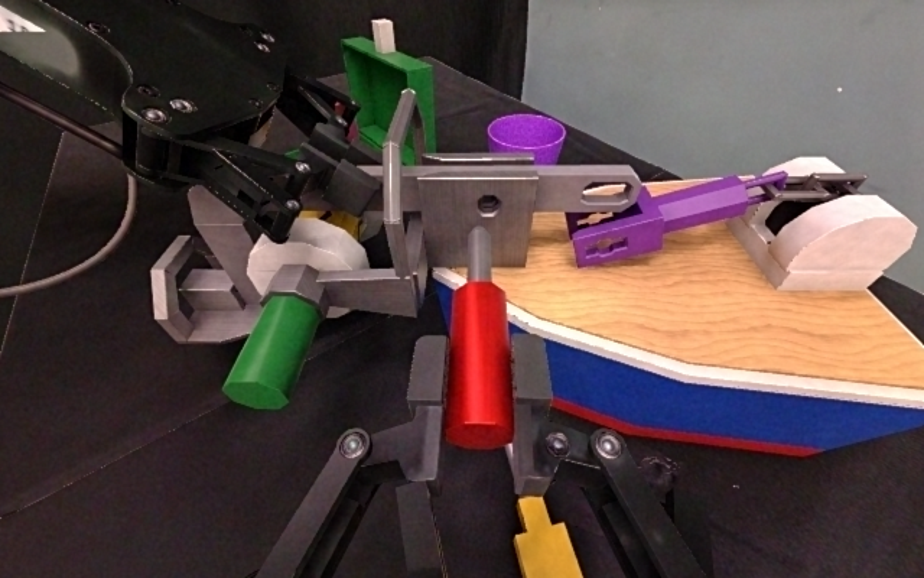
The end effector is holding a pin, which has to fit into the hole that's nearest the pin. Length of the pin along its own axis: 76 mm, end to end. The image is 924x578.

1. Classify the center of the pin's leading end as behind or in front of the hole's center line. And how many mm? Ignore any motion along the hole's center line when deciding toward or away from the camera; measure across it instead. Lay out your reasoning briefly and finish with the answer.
Leading end at (479, 230), hole at (488, 205)
Gap along the axis ≈ 26.1 mm
Pushed straight in, it lands at (478, 191)
Its miss has a component of 14.8 px toward the viewer
Scale that way ≈ 2.0 px/mm
Offset = 14.8 / 2.0 = 7.4 mm
=> In front, 7.4 mm
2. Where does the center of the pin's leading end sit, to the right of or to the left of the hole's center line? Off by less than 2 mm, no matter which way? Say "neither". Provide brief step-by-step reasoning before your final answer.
Leading end at (479, 230), hole at (488, 205)
Gap along the axis ≈ 26.1 mm
Pushed straight in, it lands at (478, 191)
Its miss has a component of 9.5 px to the left
Scale that way ≈ 2.34 px/mm
Offset = 9.5 / 2.34 = 4.1 mm
=> Left
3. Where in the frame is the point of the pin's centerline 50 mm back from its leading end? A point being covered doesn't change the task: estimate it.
(479, 343)
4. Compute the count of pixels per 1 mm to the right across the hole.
2.3
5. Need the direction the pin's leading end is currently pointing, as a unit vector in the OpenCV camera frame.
[0.03, -0.74, 0.67]
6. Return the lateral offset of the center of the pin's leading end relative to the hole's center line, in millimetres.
8.4 mm
